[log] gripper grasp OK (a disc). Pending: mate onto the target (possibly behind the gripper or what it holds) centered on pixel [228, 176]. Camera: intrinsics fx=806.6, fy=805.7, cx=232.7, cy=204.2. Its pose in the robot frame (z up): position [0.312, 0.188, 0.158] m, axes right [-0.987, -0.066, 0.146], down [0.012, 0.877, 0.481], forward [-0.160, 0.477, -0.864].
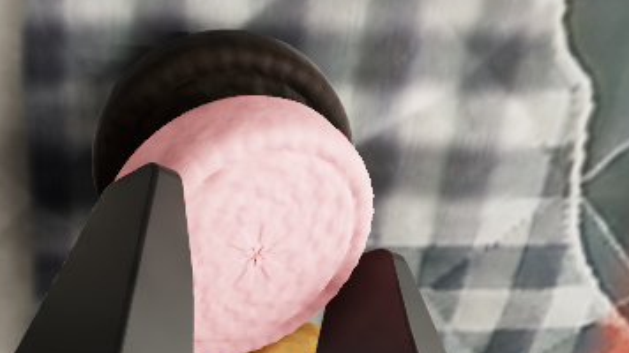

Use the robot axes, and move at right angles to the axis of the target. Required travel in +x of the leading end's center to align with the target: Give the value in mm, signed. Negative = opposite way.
-2.1

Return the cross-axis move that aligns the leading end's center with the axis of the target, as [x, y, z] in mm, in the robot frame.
[-2.1, -0.7, 0.0]

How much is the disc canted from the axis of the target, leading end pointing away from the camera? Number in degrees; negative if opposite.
-10

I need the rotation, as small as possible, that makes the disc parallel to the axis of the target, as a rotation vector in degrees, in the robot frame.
[5, 17, 0]

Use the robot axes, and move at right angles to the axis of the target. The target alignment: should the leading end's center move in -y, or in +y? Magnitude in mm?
-y, 0.7 mm

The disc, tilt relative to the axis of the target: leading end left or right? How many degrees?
Left, 15°

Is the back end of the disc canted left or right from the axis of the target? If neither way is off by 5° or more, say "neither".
Right

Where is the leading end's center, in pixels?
(225, 215)

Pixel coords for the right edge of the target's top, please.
(354, 139)

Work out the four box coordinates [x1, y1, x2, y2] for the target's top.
[98, 50, 354, 284]

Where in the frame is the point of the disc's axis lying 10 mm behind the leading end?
(255, 255)

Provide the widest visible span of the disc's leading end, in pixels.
273 px

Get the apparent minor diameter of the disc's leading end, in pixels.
199 px

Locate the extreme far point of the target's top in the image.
(258, 278)

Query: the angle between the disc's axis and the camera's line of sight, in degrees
43°

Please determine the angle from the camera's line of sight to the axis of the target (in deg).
28°

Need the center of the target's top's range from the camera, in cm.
12.6 cm

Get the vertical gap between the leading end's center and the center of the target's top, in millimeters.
11.1 mm

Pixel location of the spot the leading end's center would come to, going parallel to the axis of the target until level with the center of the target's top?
(215, 180)

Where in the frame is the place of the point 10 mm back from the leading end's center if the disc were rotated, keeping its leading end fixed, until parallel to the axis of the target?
(235, 252)
